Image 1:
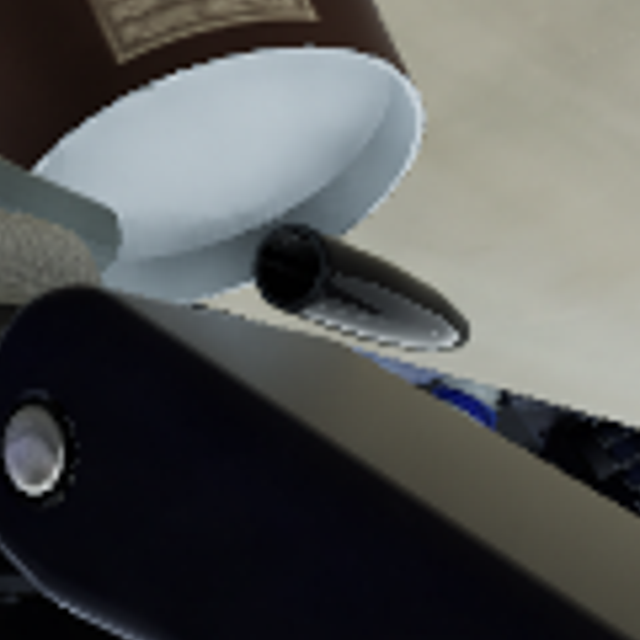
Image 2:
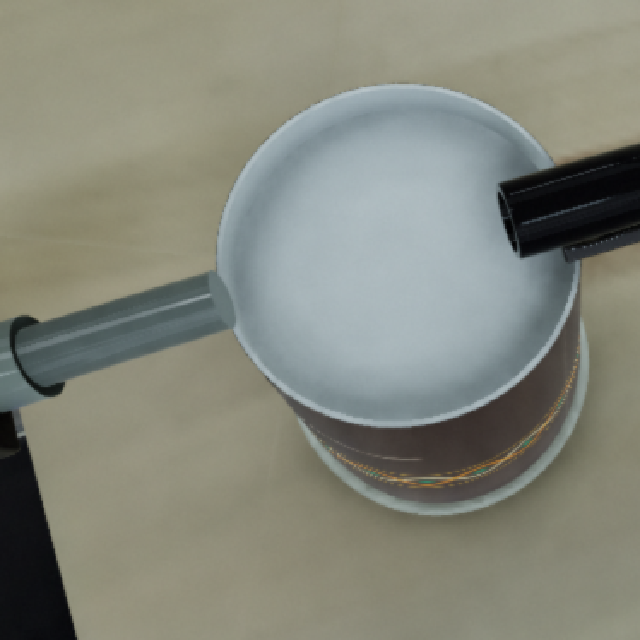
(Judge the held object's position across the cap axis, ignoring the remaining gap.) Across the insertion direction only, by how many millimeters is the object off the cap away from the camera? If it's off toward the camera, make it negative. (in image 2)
-7.0 mm
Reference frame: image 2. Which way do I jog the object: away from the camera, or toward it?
away
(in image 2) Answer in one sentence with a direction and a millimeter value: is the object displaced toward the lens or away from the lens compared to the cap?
It is displaced 7.0 mm toward the lens.
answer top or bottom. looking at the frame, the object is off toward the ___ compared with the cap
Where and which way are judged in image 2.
top
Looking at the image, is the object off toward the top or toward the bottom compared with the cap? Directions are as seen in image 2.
It's off toward the top of the image.
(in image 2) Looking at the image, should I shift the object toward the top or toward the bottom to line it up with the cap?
Shift it toward the bottom of the image.
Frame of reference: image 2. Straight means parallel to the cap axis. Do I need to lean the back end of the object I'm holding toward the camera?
Yes.
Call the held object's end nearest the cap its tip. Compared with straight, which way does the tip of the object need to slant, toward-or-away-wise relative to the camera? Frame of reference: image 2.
Away from the camera
